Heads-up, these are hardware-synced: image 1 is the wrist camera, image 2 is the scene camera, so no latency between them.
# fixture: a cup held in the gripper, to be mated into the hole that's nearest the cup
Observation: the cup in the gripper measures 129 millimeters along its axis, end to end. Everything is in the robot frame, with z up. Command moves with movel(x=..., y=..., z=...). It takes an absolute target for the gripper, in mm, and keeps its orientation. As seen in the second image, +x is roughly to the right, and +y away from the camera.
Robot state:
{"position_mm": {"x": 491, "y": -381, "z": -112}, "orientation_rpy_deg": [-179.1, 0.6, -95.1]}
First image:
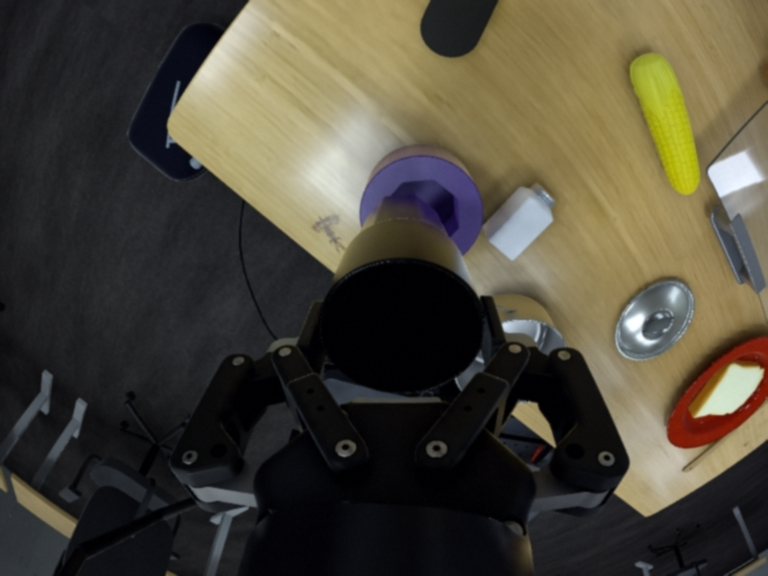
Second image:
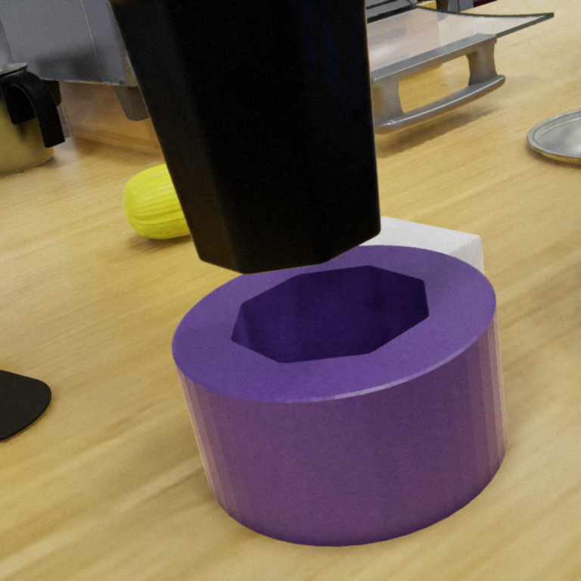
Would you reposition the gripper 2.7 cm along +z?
movel(x=491, y=-381, z=-85)

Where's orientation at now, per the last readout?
[-179.1, 0.6, -95.1]
